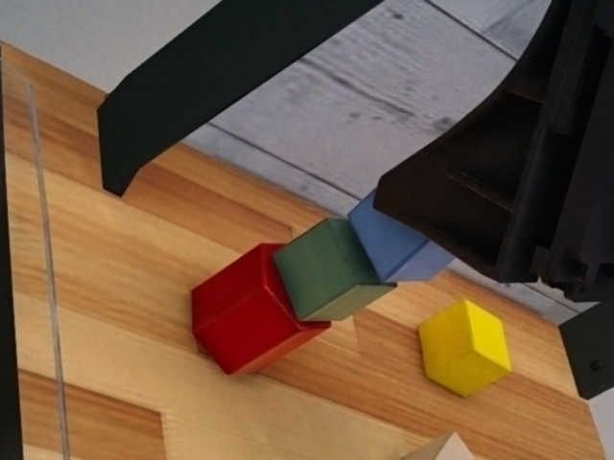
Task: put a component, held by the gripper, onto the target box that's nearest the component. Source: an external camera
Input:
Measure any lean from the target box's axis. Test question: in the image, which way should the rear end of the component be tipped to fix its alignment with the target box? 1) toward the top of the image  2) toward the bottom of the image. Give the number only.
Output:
2

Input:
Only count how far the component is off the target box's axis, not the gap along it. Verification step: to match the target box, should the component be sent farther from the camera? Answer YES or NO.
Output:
NO

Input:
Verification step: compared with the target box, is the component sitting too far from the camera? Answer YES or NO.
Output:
YES

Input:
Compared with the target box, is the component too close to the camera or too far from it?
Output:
Too far

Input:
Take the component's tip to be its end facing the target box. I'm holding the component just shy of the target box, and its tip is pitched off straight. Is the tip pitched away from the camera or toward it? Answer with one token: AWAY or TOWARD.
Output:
AWAY

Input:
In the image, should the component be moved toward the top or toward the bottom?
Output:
Top

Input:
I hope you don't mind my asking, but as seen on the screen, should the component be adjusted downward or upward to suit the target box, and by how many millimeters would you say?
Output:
Upward, 3.8 mm

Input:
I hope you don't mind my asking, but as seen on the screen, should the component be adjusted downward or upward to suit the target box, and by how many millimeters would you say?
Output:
Upward, 3.8 mm
